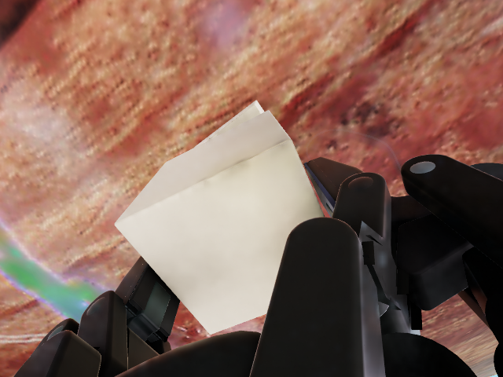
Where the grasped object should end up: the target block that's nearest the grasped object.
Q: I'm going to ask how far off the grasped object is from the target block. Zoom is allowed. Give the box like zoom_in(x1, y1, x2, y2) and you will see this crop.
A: zoom_in(110, 10, 400, 300)
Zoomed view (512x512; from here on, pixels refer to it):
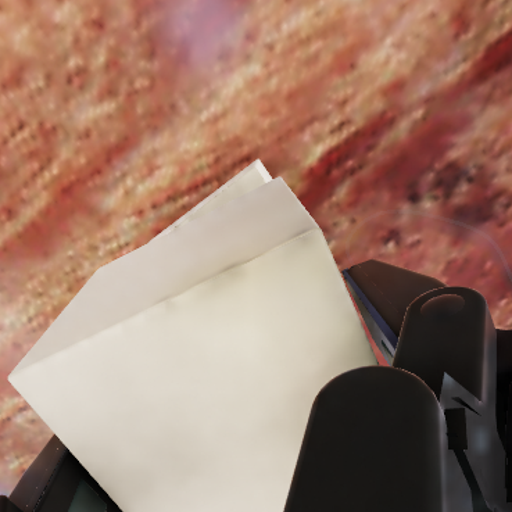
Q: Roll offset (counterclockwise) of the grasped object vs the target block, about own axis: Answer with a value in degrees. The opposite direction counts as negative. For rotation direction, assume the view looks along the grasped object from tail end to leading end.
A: -10
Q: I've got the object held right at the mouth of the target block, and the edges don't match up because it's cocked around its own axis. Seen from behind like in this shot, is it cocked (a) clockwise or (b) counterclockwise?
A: a
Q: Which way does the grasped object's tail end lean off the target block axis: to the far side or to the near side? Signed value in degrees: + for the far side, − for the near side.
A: +3
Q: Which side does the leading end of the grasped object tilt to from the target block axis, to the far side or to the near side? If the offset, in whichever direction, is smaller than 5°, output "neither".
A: neither
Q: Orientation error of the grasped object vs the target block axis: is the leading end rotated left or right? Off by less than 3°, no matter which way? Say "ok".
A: Left
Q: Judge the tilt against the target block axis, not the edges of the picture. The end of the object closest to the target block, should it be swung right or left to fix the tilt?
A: It should be swung right.
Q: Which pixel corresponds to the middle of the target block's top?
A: (235,299)
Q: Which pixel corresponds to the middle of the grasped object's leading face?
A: (233,308)
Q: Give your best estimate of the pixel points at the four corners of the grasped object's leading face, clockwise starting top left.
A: (97,268), (280,174), (355,343), (195,413)
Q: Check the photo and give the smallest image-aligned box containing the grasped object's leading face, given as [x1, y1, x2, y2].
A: [97, 174, 355, 413]
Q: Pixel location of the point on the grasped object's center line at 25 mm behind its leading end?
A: (232,347)
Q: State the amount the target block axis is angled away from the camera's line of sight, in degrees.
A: 20
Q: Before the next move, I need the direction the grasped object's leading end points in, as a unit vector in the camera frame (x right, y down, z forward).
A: [-0.03, -0.42, 0.91]
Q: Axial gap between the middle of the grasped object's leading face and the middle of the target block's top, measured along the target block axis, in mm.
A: 8 mm
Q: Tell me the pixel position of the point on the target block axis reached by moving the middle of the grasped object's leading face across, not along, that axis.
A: (233,308)
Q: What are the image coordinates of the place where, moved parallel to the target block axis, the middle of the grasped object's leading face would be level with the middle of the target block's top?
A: (234,299)
